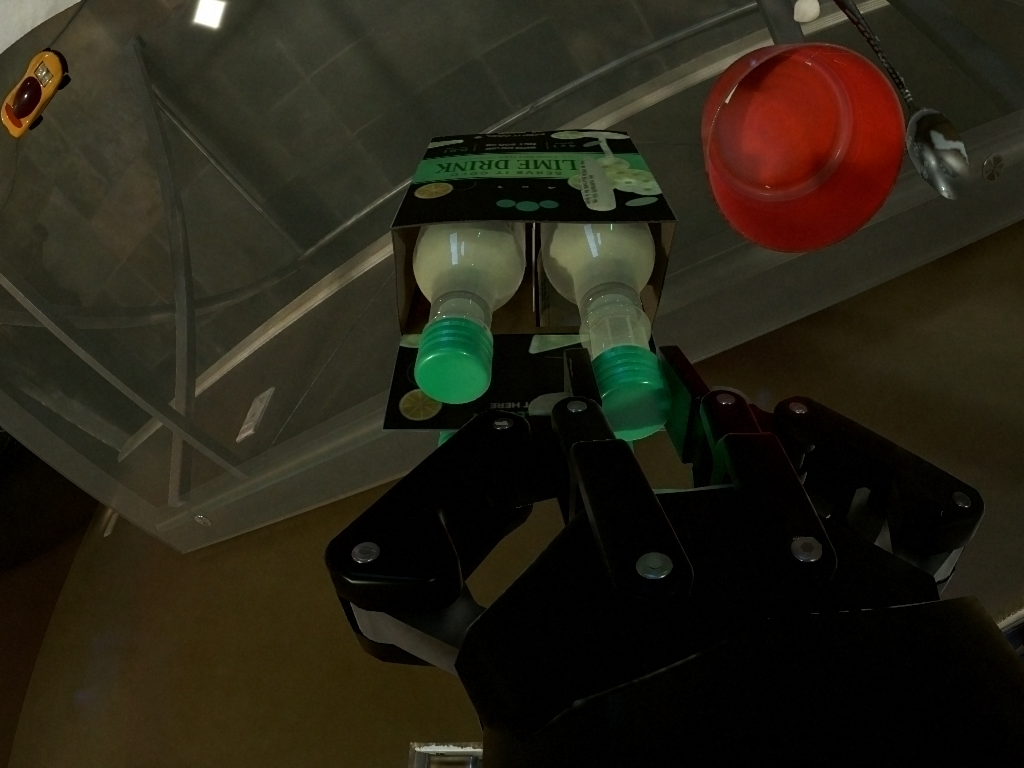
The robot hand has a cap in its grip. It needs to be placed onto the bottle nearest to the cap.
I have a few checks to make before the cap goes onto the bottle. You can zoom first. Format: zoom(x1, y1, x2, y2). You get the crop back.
zoom(550, 320, 680, 450)
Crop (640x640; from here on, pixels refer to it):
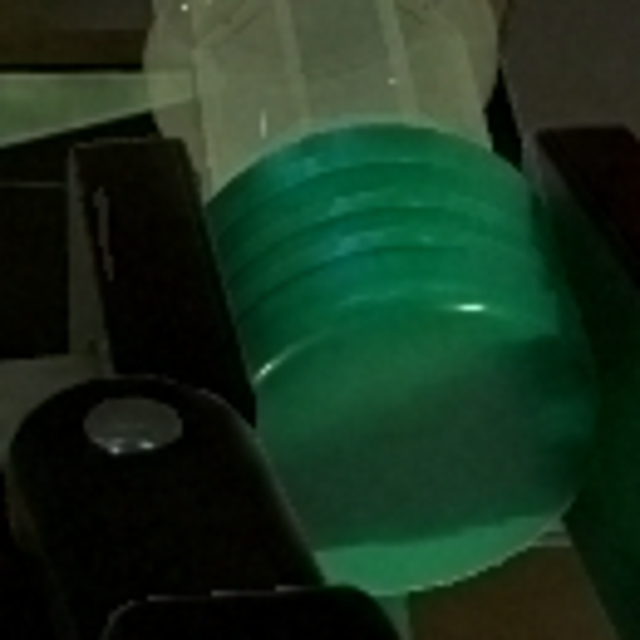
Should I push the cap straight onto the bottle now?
Not yet. Tilt the cap's rear end 4.6 deg further from the camera, pivoting on its leading end. Then push it straight on.
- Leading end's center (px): (362, 274)
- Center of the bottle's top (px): (354, 222)
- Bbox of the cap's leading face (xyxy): [168, 115, 554, 420]
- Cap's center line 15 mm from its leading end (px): (399, 432)
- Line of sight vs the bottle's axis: 44.3 deg
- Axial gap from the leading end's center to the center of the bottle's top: 4.7 mm
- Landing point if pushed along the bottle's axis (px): (352, 225)
